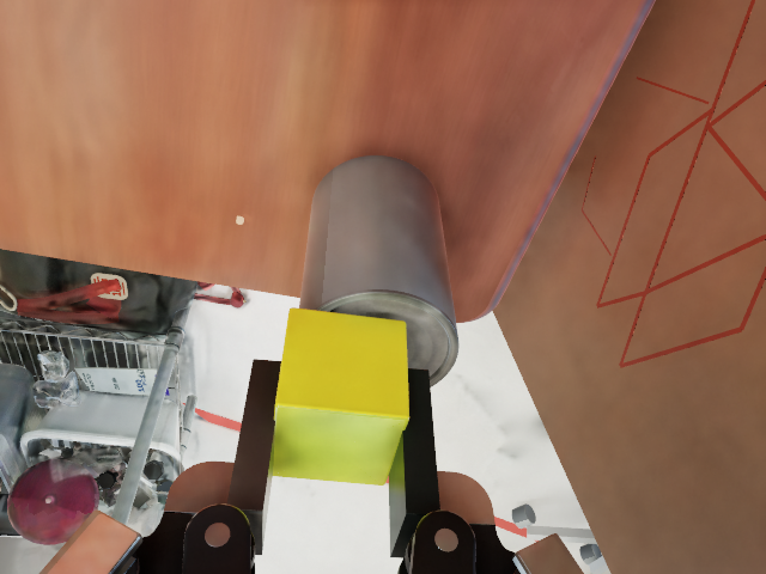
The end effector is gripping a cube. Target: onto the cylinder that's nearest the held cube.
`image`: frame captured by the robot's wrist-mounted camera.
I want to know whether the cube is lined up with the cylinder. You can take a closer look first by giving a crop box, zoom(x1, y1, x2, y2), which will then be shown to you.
zoom(160, 104, 630, 574)
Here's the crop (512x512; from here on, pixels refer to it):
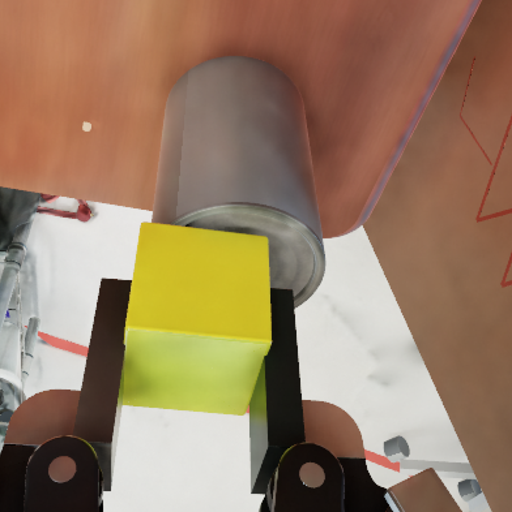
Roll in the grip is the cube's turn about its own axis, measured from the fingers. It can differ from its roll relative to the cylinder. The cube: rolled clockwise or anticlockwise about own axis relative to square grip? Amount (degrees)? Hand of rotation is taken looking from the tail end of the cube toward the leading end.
2 degrees clockwise
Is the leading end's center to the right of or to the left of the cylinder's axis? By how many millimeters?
9.4 mm left
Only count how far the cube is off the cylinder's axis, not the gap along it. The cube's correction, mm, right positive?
9.4 mm
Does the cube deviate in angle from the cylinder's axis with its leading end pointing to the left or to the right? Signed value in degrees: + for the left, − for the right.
-1
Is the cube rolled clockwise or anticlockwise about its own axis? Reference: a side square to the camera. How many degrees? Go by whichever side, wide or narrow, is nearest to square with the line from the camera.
5 degrees clockwise
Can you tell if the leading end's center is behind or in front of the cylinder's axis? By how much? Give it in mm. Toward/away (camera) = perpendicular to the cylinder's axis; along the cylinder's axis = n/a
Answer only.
0.7 mm in front
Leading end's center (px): [196, 269]
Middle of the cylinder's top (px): [236, 267]
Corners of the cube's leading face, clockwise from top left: [140, 219], [268, 234], [245, 313], [132, 301]
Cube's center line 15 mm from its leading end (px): [193, 321]
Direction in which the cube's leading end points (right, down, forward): [0.00, -0.70, 0.71]
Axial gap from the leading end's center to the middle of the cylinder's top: 1.4 mm
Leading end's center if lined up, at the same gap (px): [236, 272]
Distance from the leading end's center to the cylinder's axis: 9.4 mm
